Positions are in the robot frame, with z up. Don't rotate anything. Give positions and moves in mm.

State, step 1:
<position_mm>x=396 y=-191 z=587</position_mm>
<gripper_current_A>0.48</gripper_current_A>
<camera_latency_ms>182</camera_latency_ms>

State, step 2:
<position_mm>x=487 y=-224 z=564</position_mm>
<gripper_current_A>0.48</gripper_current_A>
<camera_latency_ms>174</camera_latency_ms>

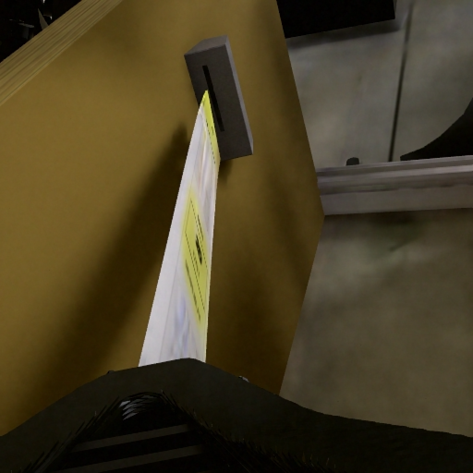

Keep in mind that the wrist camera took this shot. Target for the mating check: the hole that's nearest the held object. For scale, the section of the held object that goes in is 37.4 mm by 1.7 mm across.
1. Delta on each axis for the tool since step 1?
x=91 y=-33 z=-23

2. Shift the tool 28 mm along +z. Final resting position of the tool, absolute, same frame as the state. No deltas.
x=487 y=-224 z=592
